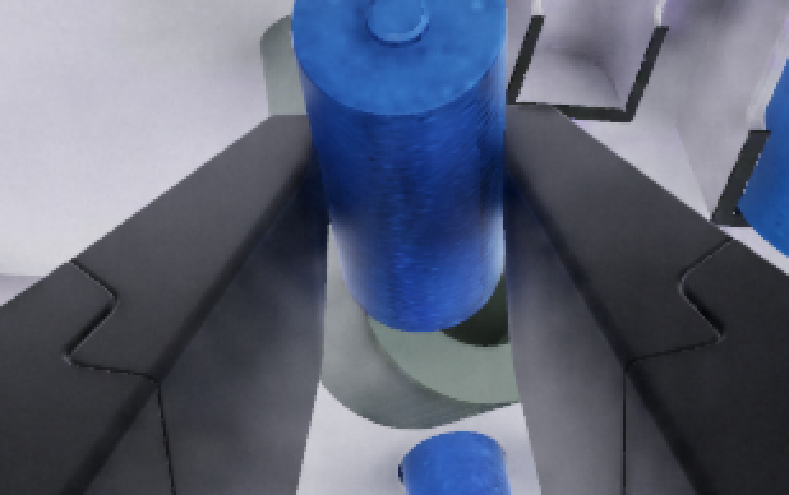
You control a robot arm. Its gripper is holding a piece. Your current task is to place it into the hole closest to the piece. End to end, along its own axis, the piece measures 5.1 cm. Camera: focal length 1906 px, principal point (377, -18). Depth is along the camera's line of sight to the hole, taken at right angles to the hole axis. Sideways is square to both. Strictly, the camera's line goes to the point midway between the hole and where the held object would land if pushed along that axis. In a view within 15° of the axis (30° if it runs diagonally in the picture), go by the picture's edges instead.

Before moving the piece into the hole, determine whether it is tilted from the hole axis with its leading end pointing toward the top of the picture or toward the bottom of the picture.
down

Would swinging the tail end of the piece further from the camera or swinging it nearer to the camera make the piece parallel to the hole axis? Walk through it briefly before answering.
Leading end at (422, 256)
50 mm back along its center line: (392, 14)
If it were straight, that would be at (628, 130)
The difference has a component of 128.7 px nearer to the camera
At about 13.88 px/mm, that's 128.7 / 13.88 = 9.3 mm
Its tail end leans asin(9.3 / 50) = 11° that way, so its leading end points further from the camera
So: further

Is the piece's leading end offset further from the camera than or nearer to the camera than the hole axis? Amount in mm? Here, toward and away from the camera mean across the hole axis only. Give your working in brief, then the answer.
Leading end at (422, 256), hole at (483, 270)
Gap along the axis ≈ 24.5 mm
Pushed straight in, it lands at (356, 296)
Its miss has a component of 123.7 px nearer to the camera
Scale that way ≈ 9.26 px/mm
Offset = 123.7 / 9.26 = 13.4 mm
So: nearer, 13.4 mm
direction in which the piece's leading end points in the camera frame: [0.06, 0.45, 0.89]
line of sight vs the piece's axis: 19 deg
